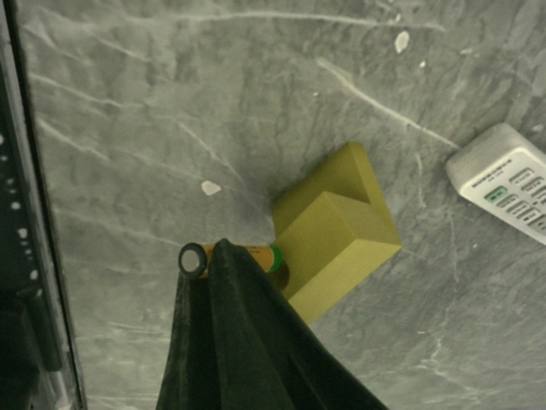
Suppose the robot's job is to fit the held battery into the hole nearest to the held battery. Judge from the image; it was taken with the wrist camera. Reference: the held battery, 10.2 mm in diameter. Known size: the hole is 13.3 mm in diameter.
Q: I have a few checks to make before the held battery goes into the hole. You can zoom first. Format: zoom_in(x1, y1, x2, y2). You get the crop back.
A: zoom_in(220, 190, 350, 320)
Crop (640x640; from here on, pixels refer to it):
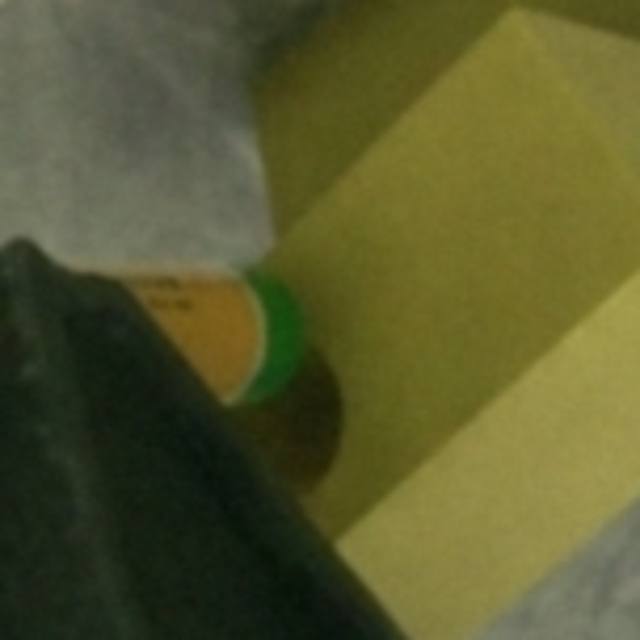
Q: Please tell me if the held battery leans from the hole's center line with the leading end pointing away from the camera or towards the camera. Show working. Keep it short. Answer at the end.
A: If it were straight, the held battery would be seen about 40° from end-on
It's seen about 31° from end-on
Its tail end leans 40 - 31 = 9° towards the camera, so its leading end points away from the camera
=> Away
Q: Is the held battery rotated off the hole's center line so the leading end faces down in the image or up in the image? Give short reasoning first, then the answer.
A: Leading end at [255, 332]
10 mm back along its center line: [181, 335]
If it were straight, that would be at [164, 325]
The difference has a component of 9.2 px down in the image
At about 14.25 px/mm, that's 9.2 / 14.25 = 0.6 mm
Its tail end leans asin(0.6 / 10) = 3° that way, so its leading end points up in the image
=> Up
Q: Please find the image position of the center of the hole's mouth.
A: [272, 418]
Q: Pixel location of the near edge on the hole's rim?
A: [343, 423]
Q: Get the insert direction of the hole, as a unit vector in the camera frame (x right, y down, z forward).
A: [0.64, 0.14, 0.76]
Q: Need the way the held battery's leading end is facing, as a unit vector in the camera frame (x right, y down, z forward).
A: [0.52, 0.08, 0.85]
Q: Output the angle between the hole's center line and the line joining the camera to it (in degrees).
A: 39°
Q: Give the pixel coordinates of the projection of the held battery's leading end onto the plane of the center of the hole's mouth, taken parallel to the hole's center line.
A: [275, 333]
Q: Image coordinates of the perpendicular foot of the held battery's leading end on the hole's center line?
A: [251, 417]
